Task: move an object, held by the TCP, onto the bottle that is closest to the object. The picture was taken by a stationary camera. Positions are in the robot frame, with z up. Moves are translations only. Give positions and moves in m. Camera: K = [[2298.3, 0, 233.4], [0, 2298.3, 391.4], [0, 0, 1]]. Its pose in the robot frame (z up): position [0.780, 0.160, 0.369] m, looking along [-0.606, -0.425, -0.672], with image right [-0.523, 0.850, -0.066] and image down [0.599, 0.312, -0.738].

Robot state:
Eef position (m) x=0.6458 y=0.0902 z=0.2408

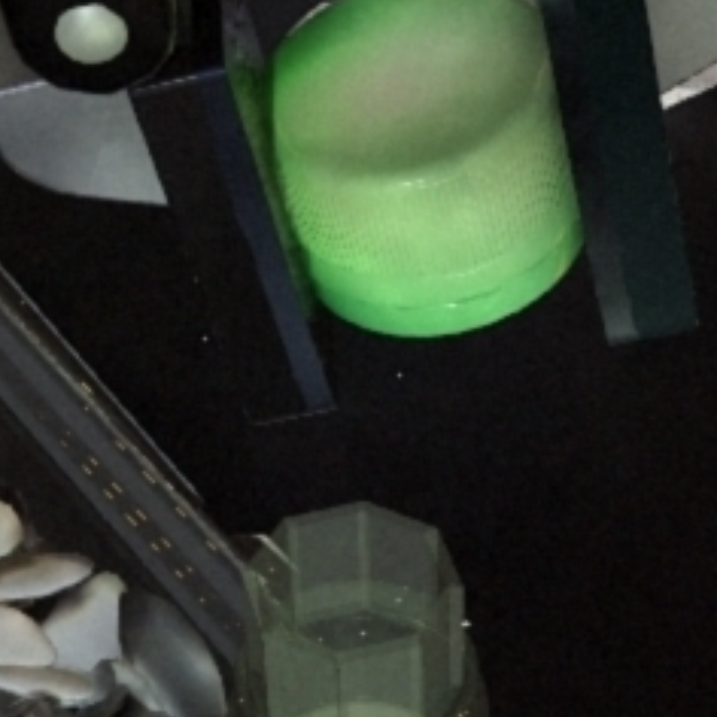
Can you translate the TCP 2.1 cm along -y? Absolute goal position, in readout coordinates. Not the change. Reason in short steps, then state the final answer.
Now at x=0.6458 y=0.0902 z=0.2408
Move by x=0.0000 y=-0.0210 z=0.0000
x: 0.6458 + 0.0000 = 0.6458
y: 0.0902 - 0.0210 = 0.0692
z: 0.2408 + 0.0000 = 0.2408
So: x=0.6458 y=0.0692 z=0.2408
